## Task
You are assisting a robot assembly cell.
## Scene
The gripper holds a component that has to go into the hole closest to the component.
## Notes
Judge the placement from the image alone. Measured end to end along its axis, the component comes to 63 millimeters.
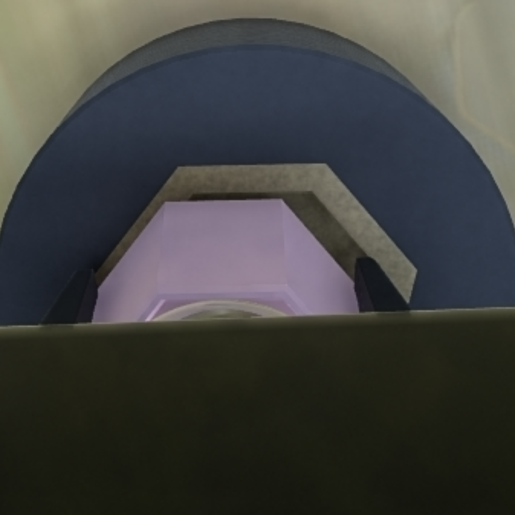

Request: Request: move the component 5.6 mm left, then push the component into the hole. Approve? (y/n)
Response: No. That move goes the wrong way. Move the component 5.6 mm right. Then slide it straight in.
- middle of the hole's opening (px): [255, 307]
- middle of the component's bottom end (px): [226, 311]
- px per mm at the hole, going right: 5.1
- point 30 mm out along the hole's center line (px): [260, 402]
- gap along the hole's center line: 1.0 mm
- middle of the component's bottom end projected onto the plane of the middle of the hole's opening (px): [226, 308]
